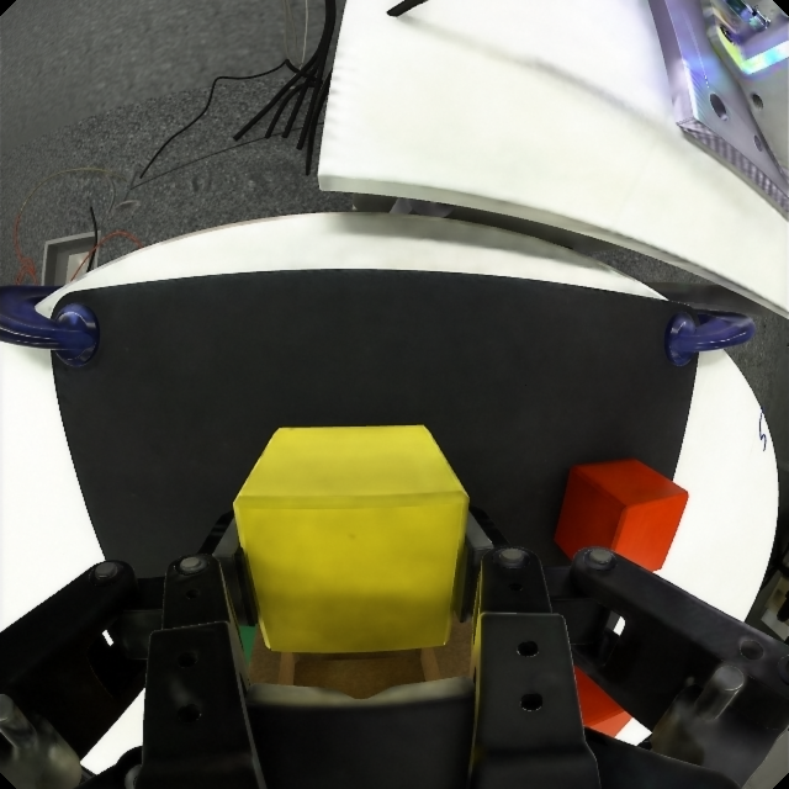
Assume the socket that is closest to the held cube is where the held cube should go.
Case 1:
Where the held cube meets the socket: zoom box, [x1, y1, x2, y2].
[140, 320, 600, 780]
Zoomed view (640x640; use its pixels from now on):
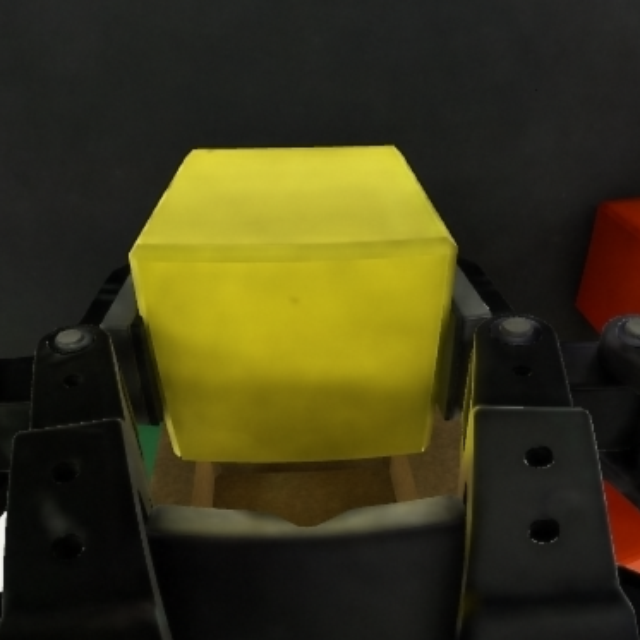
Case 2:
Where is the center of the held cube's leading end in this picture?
(299, 383)
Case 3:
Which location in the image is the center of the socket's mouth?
(304, 493)
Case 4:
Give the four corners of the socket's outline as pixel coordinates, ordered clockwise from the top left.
(202, 416), (394, 410), (439, 574), (182, 586)
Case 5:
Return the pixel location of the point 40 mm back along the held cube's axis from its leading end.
(291, 231)
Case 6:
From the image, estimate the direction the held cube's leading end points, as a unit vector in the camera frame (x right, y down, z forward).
[-0.01, 0.97, 0.22]
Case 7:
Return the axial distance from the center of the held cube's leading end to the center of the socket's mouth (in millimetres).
25.3 mm
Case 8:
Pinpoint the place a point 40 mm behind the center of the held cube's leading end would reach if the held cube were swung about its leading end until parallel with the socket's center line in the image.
(294, 233)
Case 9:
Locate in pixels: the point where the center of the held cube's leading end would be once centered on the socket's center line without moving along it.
(300, 430)
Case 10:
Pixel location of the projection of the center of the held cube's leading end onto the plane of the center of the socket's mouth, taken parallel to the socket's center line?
(302, 449)
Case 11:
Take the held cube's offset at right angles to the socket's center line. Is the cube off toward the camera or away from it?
away
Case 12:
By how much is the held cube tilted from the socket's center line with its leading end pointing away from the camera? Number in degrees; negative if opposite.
-1.2
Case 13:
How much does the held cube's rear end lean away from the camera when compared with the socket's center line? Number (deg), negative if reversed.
+1.2
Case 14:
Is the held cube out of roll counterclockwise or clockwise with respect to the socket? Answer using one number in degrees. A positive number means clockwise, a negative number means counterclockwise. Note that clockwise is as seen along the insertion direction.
+1.1
